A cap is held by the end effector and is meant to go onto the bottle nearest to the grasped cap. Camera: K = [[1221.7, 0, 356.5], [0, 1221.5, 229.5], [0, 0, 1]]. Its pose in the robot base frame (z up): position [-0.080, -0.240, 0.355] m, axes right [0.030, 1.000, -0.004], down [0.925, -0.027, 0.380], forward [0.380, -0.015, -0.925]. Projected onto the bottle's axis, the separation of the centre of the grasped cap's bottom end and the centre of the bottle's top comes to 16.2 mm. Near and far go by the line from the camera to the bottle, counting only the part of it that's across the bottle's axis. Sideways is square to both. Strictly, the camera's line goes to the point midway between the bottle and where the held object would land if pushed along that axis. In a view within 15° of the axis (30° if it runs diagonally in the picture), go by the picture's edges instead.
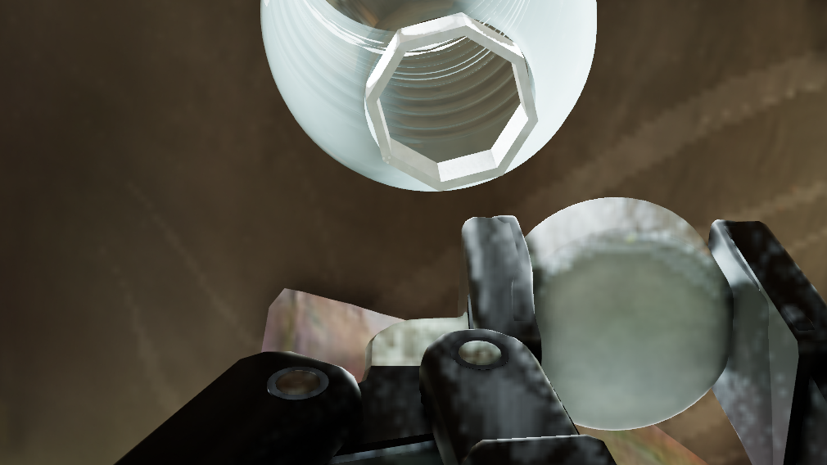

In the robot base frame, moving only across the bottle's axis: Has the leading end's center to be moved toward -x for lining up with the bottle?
Yes
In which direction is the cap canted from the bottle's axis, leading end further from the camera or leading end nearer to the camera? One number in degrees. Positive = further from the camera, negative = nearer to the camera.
-1
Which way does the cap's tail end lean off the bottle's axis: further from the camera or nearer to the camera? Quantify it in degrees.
Further, 1°
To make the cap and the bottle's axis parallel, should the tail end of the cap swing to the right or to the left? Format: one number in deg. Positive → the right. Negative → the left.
1
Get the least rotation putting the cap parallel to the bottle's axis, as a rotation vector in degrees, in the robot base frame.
[-1, -2, 0]
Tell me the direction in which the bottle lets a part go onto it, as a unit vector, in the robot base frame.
[0.00, 0.00, -1.00]
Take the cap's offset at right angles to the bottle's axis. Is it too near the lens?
No
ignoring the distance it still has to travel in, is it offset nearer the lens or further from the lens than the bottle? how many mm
further from the lens, 27 mm
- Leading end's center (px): [607, 296]
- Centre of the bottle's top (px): [452, 110]
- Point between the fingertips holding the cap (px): [605, 283]
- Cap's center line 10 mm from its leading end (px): [620, 331]
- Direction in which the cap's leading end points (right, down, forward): [0.02, -0.40, 0.91]
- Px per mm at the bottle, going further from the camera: 6.7
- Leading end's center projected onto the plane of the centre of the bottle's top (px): [587, 249]
